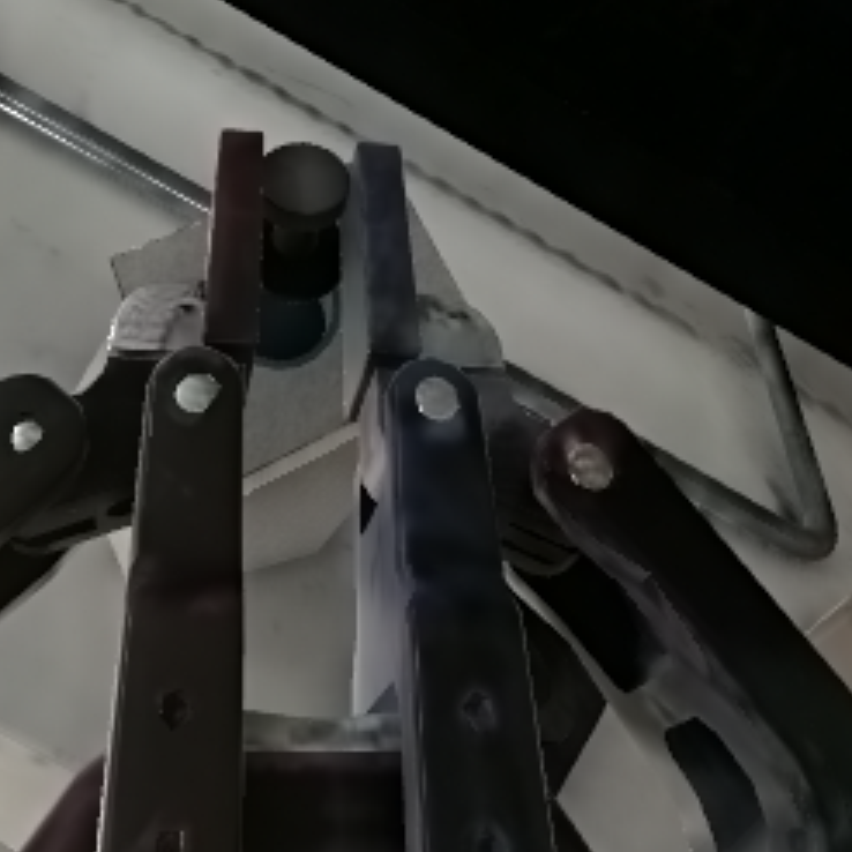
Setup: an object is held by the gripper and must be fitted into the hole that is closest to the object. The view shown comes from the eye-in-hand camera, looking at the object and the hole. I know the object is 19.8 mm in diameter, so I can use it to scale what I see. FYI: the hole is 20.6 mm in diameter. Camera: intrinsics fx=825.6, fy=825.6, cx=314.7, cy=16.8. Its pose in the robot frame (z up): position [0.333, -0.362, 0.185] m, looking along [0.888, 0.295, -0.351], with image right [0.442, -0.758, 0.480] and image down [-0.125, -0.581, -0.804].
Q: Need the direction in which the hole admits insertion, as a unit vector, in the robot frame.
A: [0.61, -0.03, -0.79]

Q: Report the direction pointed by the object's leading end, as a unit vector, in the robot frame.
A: [0.40, -0.21, -0.90]

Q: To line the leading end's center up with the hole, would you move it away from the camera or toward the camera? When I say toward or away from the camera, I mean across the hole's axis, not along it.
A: Toward

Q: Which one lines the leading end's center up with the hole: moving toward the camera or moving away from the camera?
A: Toward

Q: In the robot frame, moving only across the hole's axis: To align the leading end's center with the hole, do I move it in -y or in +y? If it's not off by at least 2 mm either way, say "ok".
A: ok

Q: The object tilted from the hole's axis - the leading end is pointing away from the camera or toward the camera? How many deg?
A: 17° toward

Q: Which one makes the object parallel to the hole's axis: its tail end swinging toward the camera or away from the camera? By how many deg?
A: 17° toward
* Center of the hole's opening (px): x=280, y=305
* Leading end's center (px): x=292, y=257
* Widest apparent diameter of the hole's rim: 107 px
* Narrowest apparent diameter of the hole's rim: 104 px
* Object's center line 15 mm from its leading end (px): x=299, y=203
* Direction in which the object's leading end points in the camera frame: [-0.10, 0.79, 0.60]
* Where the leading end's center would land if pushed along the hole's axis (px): x=286, y=289
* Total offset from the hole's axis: 3 mm
